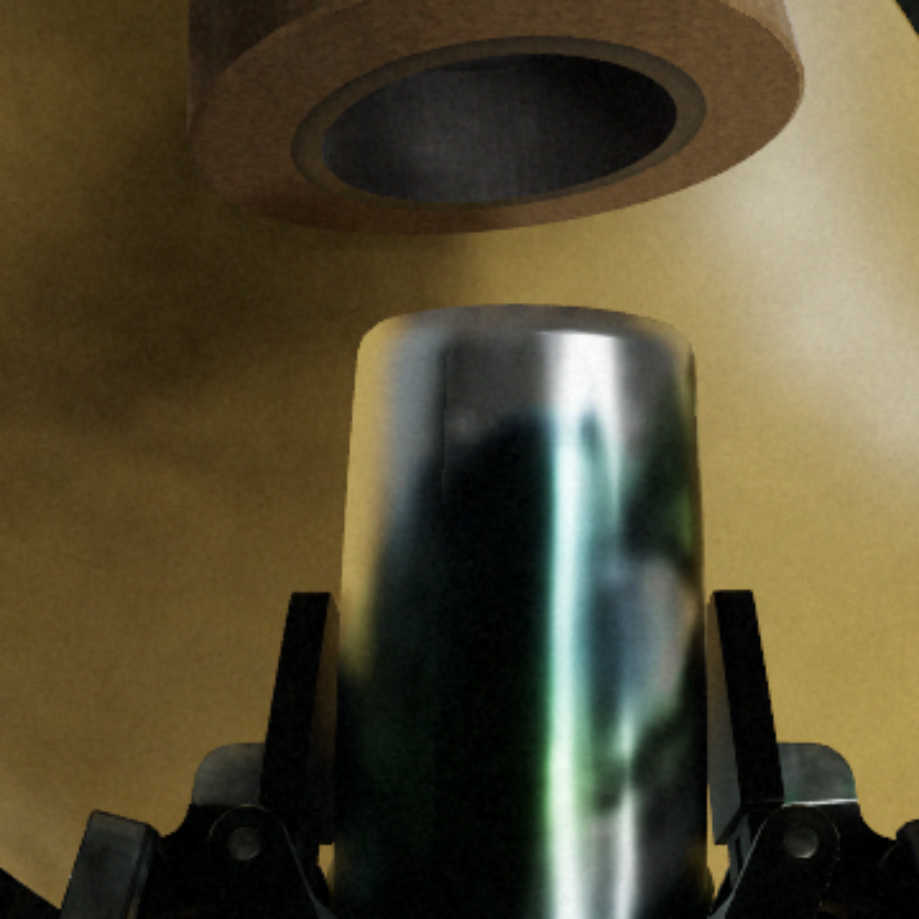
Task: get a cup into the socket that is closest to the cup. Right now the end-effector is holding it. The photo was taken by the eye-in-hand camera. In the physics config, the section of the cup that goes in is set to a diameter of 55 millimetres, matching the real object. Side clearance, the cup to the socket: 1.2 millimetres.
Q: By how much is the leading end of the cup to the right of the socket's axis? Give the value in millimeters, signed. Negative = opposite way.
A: 1
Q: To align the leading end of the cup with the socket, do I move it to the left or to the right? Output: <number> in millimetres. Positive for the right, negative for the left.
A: -1
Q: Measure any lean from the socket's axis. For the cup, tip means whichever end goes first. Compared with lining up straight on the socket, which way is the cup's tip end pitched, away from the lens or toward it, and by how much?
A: Toward the lens, 3°
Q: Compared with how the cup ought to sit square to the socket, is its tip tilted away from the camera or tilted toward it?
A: Toward it
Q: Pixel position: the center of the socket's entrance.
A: (500, 140)
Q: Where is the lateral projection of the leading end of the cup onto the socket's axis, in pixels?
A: (522, 327)
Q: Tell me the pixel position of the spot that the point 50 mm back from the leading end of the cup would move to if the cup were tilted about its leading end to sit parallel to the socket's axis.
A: (563, 648)
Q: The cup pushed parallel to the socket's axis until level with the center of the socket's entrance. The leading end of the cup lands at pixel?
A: (504, 140)
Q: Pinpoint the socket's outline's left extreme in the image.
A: (326, 166)
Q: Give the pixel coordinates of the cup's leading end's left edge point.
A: (372, 327)
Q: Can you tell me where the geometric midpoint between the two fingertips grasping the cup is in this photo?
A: (524, 592)
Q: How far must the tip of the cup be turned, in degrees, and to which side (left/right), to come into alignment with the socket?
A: 7 degrees, left
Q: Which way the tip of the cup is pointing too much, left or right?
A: It points too much to the right.
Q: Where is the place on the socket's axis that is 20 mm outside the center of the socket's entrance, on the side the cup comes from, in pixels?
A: (514, 255)
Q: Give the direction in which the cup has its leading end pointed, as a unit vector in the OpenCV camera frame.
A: [0.01, -1.00, -0.08]
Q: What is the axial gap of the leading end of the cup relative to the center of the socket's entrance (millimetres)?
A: 32 mm
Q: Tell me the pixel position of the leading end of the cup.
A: (526, 327)
